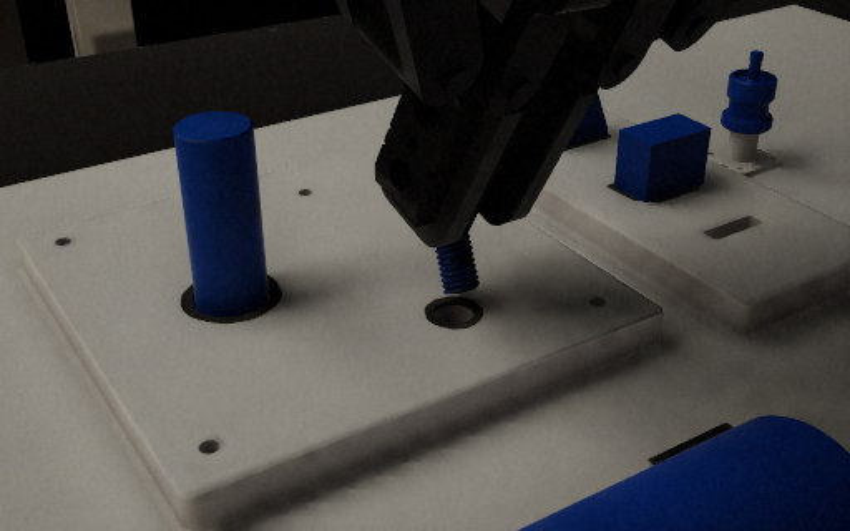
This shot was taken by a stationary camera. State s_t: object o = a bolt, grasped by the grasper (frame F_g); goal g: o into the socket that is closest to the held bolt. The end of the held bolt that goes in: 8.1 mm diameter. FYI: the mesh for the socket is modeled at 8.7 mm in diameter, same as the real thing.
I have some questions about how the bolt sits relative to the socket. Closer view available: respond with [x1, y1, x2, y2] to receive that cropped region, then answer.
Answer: [390, 190, 560, 360]
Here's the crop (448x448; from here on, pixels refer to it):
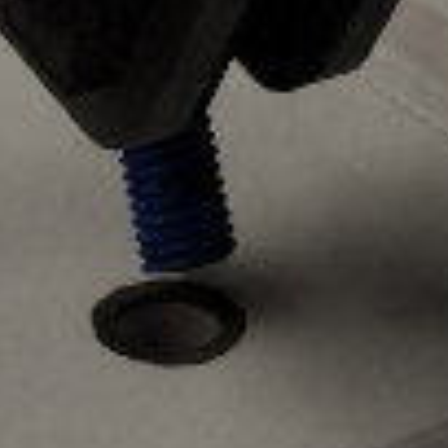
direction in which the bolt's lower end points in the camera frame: [0.20, 0.96, 0.17]
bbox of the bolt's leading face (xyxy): [140, 246, 238, 274]
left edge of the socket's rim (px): (113, 320)
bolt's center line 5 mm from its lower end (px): (177, 201)

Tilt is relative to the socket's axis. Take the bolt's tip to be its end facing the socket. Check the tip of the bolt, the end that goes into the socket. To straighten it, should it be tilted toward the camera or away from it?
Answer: Away from it

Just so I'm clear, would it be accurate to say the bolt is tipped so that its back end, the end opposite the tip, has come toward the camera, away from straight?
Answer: No
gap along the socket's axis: 3 mm
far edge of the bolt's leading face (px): (192, 249)

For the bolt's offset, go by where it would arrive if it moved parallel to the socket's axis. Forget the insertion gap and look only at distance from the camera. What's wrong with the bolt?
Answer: Too far from the camera.
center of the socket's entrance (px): (168, 321)

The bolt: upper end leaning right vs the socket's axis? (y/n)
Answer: no

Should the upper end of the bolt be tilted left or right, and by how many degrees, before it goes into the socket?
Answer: Right, 12 degrees
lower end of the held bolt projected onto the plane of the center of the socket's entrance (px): (188, 296)

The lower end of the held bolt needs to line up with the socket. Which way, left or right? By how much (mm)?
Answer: left, 2 mm
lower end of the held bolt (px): (189, 260)
